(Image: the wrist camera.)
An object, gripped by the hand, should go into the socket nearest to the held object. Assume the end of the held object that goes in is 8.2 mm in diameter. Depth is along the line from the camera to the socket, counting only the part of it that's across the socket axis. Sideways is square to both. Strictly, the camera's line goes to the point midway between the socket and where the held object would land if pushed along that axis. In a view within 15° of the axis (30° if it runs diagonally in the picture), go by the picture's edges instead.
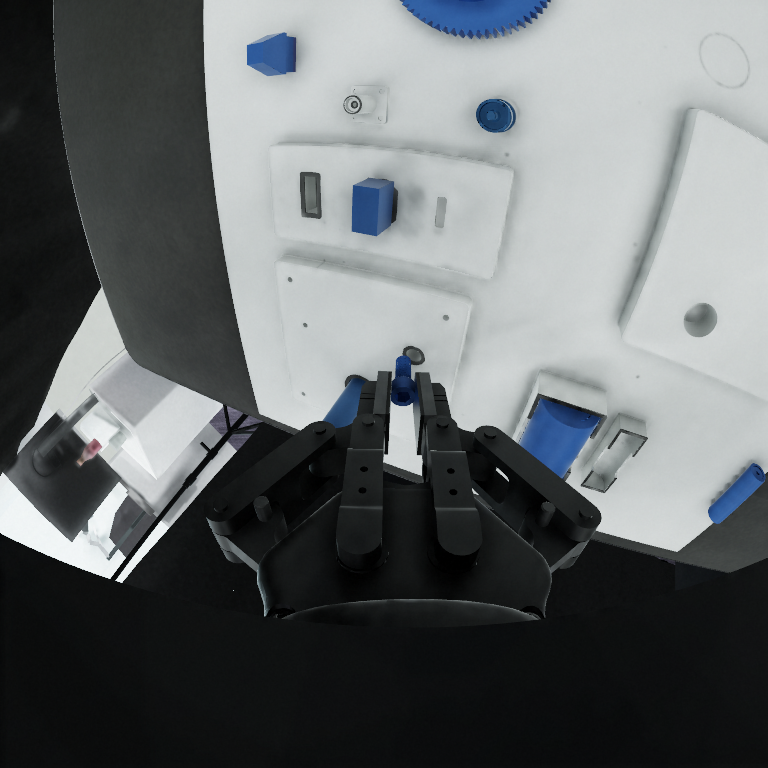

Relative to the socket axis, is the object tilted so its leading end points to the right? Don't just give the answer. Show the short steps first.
Leading end at (403, 360)
20 mm back along its center line: (402, 385)
If it were straight, that would be at (389, 383)
The difference has a component of 12.3 px to the right
At about 2.01 px/mm, that's 12.3 / 2.01 = 6.1 mm
Its back end leans asin(6.1 / 20) = 18° that way, so its leading end points to the left
Answer: no
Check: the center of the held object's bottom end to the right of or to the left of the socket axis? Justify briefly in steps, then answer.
Leading end at (403, 360), socket at (413, 355)
Gap along the axis ≈ 5.6 mm
Pushed straight in, it lands at (406, 354)
Its miss has a component of 6.2 px to the left
Scale that way ≈ 1.84 px/mm
Offset = 6.2 / 1.84 = 3.4 mm
Answer: left
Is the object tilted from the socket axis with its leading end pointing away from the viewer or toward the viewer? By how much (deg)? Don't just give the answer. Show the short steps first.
Leading end at (403, 360)
20 mm back along its center line: (402, 385)
If it were straight, that would be at (389, 383)
The difference has a component of 4.0 px toward the viewer
At about 1.41 px/mm, that's 4.0 / 1.41 = 2.8 mm
Its back end leans asin(2.8 / 20) = 8° that way, so its leading end points away from the viewer
Answer: away, 8°
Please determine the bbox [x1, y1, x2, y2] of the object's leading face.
[395, 354, 410, 366]
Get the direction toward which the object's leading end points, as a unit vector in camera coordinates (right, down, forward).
[0.05, -0.65, 0.76]
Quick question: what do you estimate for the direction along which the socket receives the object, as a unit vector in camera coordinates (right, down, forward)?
[0.38, -0.62, 0.69]
